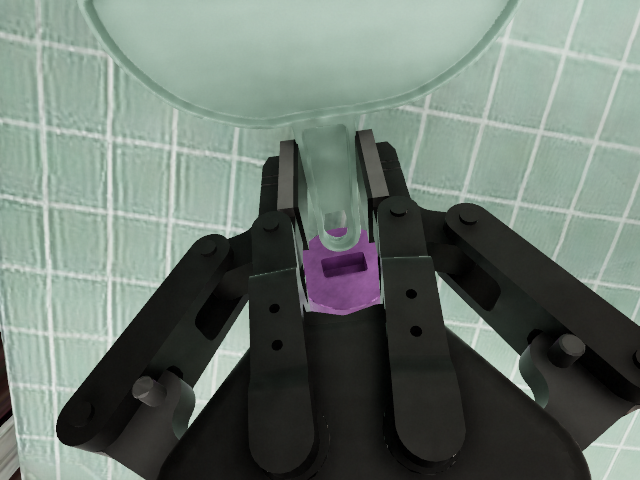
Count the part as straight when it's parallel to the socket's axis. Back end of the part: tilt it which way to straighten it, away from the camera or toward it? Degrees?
Away from the camera, 3°

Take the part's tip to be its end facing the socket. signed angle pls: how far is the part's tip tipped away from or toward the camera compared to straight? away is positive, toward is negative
+3°

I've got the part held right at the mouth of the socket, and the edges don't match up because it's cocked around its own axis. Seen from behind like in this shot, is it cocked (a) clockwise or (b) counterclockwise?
a

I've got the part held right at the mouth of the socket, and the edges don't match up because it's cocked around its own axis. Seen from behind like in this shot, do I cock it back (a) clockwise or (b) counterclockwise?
b

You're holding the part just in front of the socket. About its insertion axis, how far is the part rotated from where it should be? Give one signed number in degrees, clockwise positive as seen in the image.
+5°
